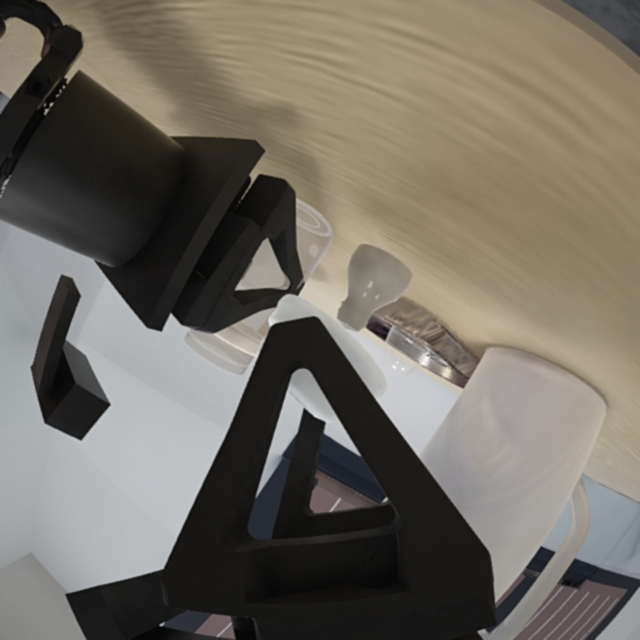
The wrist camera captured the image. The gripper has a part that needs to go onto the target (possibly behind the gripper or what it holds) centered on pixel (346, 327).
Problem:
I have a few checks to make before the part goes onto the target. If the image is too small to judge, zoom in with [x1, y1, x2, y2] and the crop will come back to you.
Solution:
[270, 210, 460, 400]
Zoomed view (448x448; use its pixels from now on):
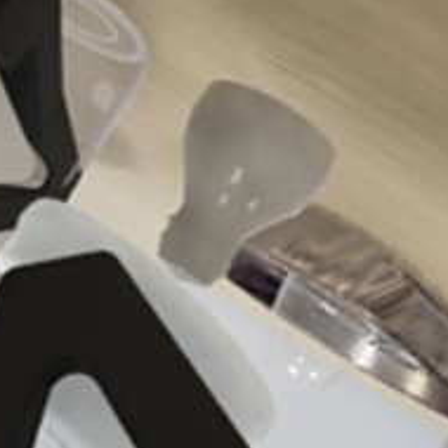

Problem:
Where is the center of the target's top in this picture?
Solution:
x=180, y=276

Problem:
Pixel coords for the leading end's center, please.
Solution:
x=151, y=319

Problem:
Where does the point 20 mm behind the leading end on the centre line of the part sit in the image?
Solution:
x=63, y=412

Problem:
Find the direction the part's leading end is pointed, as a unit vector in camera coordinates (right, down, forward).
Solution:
[0.68, -0.69, 0.26]

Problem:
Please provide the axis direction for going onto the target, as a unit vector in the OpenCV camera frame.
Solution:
[0.53, -0.85, 0.05]

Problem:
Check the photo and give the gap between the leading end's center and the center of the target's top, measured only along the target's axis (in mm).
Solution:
8.3 mm

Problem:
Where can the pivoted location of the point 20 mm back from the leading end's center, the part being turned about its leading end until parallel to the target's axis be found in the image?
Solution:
x=84, y=427

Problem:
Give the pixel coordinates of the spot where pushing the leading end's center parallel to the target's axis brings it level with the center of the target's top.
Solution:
x=179, y=274

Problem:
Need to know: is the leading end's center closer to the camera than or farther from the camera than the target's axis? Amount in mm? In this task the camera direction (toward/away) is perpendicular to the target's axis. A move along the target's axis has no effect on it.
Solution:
Unclear from this view: probably between 11.0 mm closer and 12.0 mm farther. A closer look or another angle would help.

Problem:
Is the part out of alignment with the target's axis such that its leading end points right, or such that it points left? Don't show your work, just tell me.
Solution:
Right

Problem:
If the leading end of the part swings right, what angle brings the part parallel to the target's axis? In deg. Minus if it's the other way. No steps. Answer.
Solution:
-11

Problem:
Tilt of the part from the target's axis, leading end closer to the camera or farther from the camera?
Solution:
Farther

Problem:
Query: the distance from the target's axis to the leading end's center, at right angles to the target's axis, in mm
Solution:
2.1 mm
